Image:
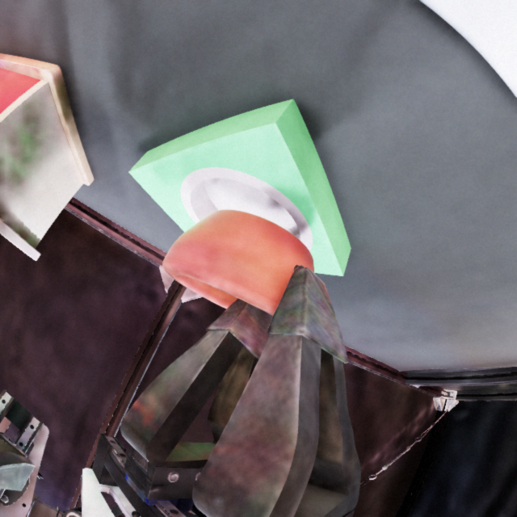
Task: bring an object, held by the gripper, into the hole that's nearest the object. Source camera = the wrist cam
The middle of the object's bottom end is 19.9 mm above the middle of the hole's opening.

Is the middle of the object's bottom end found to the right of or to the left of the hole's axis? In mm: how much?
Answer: Right, 12.7 mm

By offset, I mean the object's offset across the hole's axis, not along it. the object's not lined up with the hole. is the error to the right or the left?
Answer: to the right

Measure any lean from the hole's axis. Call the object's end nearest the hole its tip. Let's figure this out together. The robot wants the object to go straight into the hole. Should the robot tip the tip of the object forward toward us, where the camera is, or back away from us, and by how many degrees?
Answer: Back away from us, 7 degrees.

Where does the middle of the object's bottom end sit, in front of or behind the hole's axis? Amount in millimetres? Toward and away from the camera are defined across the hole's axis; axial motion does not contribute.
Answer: In front, 26.7 mm

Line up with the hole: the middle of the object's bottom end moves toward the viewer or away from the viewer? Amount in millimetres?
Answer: Away, 26.7 mm

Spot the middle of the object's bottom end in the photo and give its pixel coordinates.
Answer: (260, 242)

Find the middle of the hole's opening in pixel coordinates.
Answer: (242, 223)

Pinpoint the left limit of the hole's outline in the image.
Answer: (190, 196)

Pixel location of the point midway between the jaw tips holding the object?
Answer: (289, 272)

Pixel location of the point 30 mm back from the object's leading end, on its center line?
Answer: (232, 300)

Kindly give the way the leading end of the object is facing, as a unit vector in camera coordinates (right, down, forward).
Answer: [0.40, -0.86, 0.30]

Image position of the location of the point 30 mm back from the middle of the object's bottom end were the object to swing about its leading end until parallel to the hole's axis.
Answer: (232, 297)

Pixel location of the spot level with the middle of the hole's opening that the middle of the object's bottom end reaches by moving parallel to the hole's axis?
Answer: (275, 211)
